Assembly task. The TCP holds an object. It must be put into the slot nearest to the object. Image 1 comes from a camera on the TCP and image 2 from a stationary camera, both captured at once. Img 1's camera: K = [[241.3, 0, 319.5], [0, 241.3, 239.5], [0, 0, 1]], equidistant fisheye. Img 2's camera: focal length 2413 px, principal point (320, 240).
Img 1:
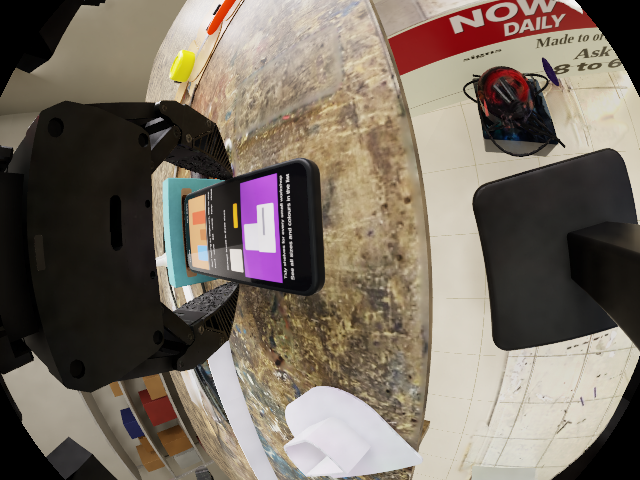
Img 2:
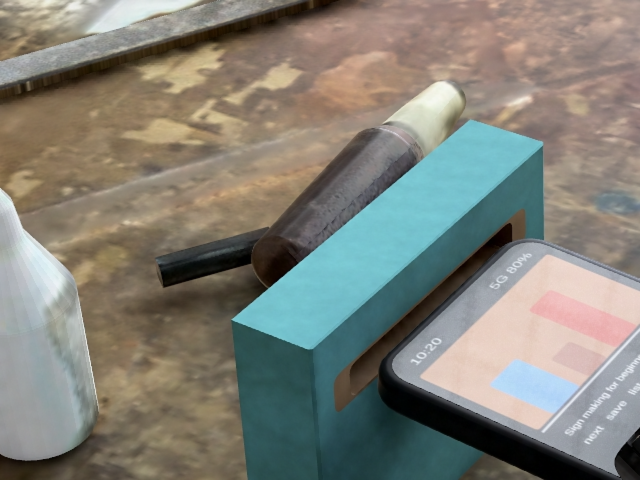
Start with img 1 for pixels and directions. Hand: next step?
Tilt the object's tail end 5 deg to the near side, pivoting on its leading end. Shift the object 0.6 mm toward the top of the picture. Then push it straight in.
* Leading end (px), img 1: (189, 233)
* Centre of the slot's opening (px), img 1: (188, 232)
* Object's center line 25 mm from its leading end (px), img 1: (198, 232)
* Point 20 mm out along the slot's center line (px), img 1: (194, 232)
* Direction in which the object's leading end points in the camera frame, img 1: [-0.82, 0.00, 0.57]
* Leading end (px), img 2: (443, 310)
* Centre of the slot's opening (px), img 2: (434, 305)
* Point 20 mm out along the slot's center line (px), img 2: (494, 327)
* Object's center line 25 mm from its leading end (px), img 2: (519, 343)
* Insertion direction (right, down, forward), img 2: [-0.81, -0.29, 0.51]
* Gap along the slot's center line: 3.4 mm
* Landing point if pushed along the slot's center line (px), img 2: (433, 306)
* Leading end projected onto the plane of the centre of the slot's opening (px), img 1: (188, 233)
